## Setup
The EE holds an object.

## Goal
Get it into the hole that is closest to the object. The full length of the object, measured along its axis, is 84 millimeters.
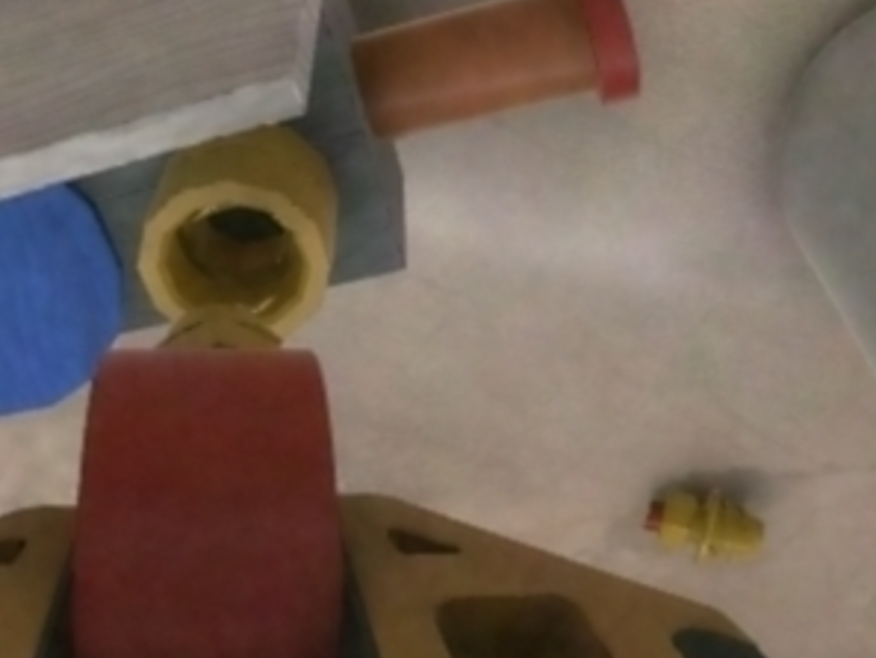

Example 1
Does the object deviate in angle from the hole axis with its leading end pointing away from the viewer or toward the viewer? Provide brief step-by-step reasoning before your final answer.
Leading end at [218, 349]
50 mm back along its center line: [219, 558]
If it were straight, that would be at [153, 637]
The difference has a component of 78.4 px toward the viewer
At about 6.43 px/mm, that's 78.4 / 6.43 = 12.2 mm
Its rear end leans asin(12.2 / 50) = 14° that way, so its leading end points away from the viewer
Answer: away
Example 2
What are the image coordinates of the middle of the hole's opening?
[233, 267]
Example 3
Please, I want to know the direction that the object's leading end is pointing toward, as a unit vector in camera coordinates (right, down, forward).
[0.02, -0.33, 0.94]
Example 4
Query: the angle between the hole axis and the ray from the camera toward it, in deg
33°
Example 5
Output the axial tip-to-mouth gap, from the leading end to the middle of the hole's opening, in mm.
20.8 mm
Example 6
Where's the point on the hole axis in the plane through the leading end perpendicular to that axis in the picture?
[214, 348]
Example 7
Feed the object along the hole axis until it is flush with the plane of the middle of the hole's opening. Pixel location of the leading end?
[236, 268]
